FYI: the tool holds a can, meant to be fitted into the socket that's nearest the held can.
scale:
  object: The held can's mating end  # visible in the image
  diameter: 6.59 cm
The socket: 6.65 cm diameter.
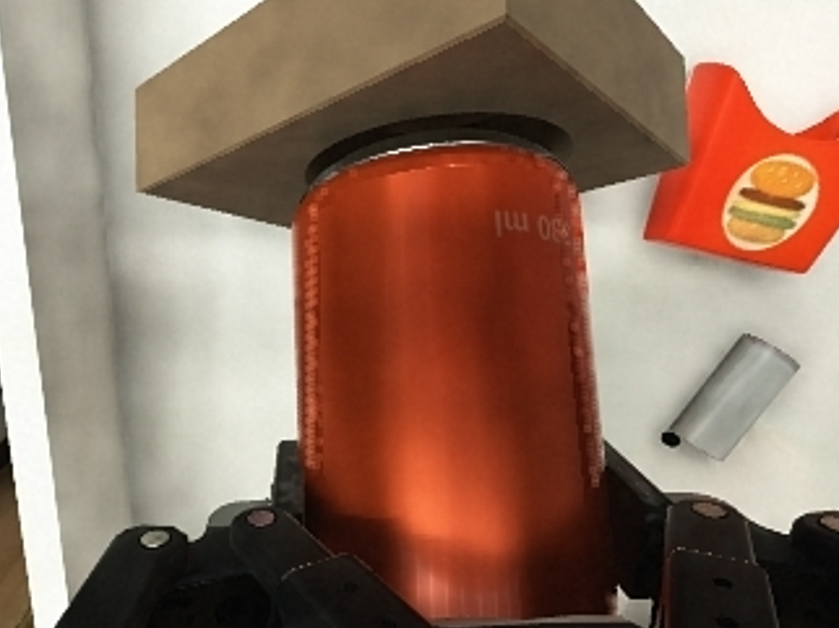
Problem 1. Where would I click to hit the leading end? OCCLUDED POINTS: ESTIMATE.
(426, 182)

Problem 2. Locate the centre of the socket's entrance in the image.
(433, 170)

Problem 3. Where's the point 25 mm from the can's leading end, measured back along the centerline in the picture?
(432, 282)

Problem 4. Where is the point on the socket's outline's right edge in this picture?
(571, 154)

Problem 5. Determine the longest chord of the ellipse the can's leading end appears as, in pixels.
237

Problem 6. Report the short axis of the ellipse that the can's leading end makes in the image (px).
96

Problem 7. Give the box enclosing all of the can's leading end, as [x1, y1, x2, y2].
[312, 123, 548, 223]

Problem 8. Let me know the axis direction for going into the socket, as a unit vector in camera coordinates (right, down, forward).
[-0.03, -1.00, 0.05]

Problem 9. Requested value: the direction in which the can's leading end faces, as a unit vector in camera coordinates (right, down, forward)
[-0.03, -0.99, 0.14]

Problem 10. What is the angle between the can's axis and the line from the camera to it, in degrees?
66.4

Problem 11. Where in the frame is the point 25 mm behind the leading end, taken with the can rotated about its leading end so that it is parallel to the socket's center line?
(430, 284)

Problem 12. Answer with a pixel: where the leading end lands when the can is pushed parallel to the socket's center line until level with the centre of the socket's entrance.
(425, 153)

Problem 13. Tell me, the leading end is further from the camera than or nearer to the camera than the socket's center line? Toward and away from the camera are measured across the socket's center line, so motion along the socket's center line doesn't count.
nearer

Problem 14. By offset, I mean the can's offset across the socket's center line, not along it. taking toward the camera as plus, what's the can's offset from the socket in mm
+12 mm

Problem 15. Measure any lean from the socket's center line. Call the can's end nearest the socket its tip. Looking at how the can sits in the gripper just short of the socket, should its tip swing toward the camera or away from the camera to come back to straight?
Its tip should swing 5.1° toward the camera.

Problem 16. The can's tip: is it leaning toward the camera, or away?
away
